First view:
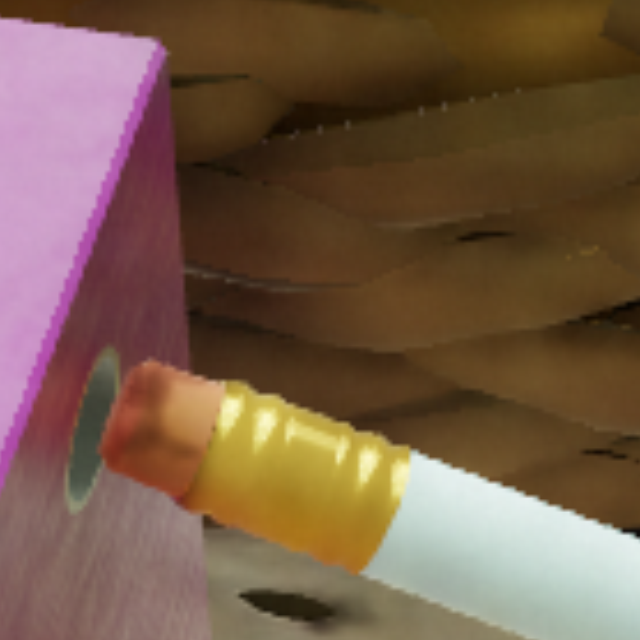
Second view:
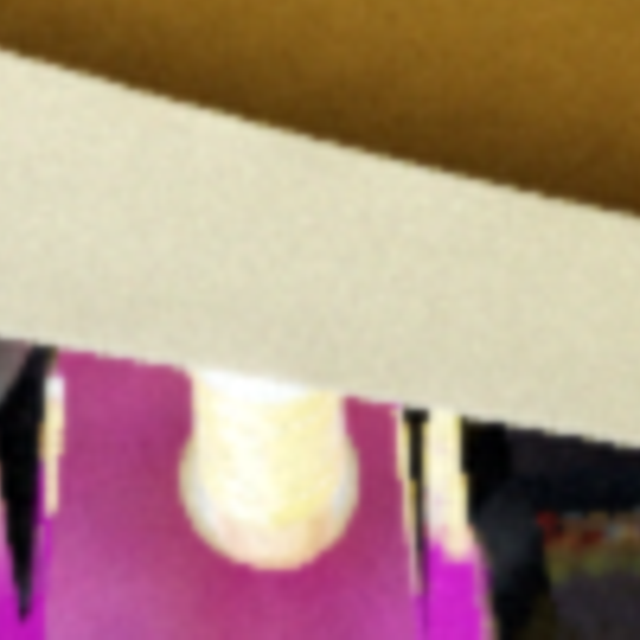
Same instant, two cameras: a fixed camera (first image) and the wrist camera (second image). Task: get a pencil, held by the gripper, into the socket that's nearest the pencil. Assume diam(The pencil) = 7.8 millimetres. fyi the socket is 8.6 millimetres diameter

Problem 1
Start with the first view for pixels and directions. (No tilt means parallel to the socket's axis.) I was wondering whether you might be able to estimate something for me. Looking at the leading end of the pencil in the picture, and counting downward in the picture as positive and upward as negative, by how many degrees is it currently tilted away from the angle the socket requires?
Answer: -9°

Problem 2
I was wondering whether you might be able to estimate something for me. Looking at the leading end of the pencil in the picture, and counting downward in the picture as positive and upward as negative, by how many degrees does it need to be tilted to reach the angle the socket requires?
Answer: +9°

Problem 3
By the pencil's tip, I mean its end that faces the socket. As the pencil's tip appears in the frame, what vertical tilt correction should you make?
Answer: Tip tilted down

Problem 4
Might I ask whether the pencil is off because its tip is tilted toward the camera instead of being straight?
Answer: Yes

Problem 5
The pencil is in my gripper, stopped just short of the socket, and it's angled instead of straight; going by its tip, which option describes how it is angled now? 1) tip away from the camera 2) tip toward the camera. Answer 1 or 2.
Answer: 2

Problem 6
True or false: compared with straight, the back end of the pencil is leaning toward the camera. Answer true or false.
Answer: false

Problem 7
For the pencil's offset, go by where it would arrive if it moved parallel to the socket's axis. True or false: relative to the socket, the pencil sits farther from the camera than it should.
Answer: False

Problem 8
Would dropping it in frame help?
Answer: Yes
